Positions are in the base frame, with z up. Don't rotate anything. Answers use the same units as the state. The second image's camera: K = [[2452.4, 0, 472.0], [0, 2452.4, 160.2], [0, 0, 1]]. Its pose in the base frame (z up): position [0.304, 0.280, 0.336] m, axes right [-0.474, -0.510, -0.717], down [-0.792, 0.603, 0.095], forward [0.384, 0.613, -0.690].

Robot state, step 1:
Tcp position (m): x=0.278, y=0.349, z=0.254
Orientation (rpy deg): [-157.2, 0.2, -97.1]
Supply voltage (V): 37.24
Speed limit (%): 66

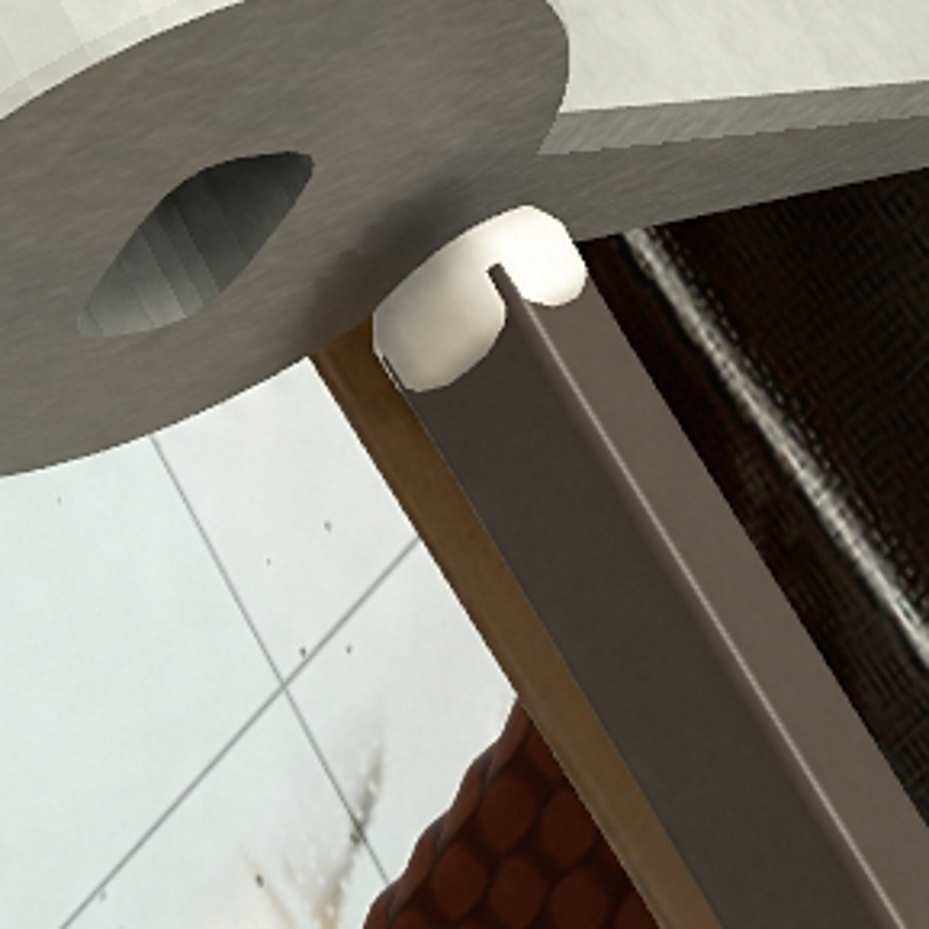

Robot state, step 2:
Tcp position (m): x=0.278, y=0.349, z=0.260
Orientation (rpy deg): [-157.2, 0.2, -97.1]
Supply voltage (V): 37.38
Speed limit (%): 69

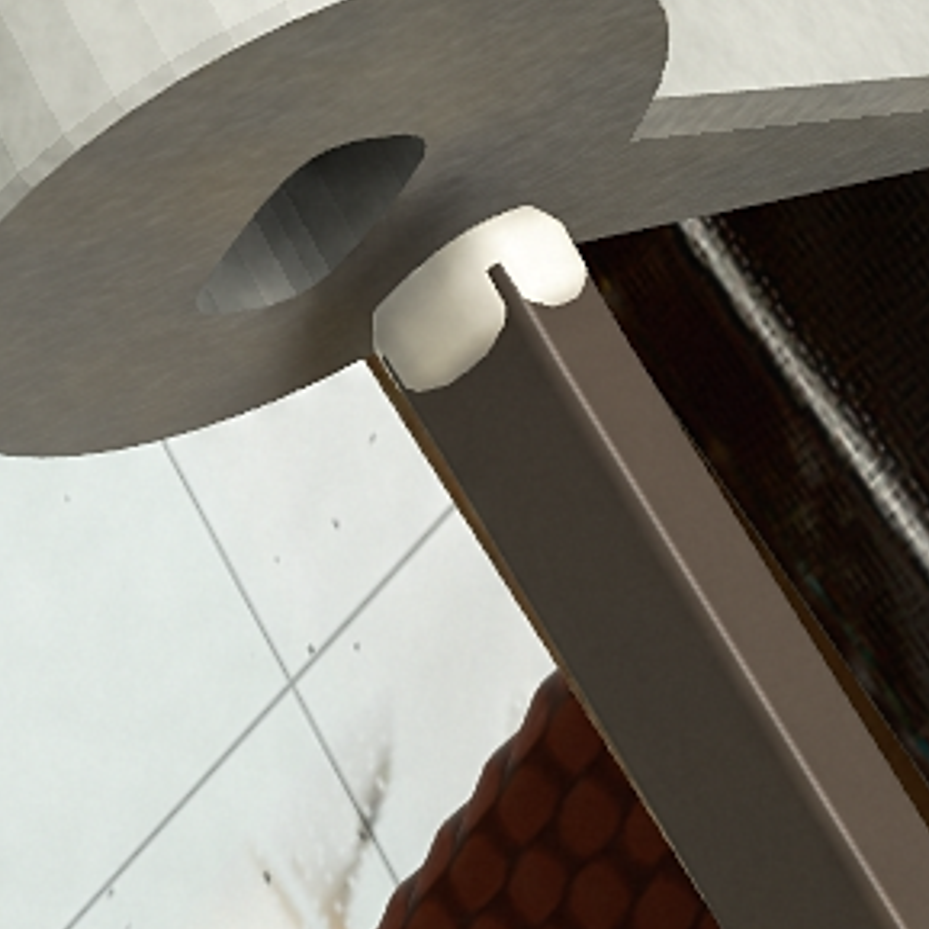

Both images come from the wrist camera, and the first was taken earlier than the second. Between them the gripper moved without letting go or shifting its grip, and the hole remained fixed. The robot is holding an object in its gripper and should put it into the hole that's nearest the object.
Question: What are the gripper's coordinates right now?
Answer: x=0.278, y=0.349, z=0.260
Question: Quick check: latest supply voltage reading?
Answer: 37.38 V
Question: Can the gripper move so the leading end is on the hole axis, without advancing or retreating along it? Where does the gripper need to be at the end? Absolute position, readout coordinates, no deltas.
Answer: x=0.278, y=0.350, z=0.264
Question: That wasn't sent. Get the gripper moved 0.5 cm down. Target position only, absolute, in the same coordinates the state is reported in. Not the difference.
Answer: x=0.278, y=0.349, z=0.255
